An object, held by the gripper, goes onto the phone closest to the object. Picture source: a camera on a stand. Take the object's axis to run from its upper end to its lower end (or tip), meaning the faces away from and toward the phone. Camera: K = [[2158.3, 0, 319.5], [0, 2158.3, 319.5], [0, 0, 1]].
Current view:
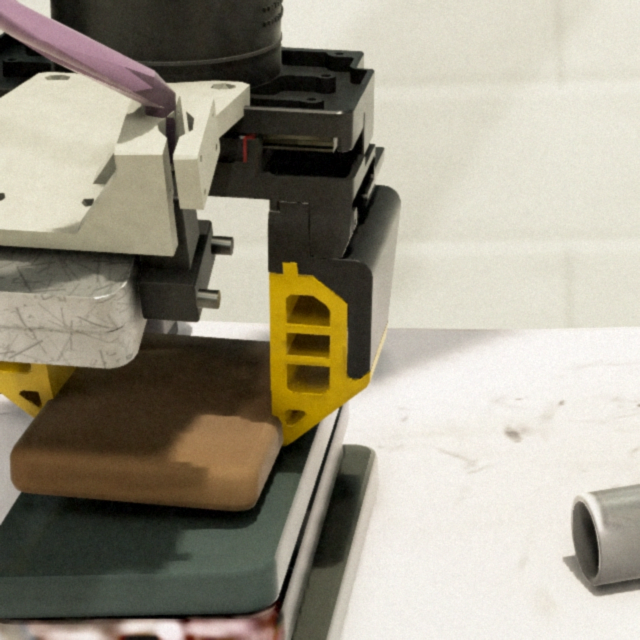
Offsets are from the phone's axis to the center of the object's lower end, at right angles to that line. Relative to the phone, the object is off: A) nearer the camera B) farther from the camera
A
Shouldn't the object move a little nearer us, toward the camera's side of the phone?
No
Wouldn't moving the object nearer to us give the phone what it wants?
No
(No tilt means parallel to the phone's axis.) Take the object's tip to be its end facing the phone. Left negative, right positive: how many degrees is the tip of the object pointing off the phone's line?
-5°
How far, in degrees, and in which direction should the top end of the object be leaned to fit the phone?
5° to the left
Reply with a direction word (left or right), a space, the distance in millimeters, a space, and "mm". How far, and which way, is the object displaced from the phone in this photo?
left 1 mm
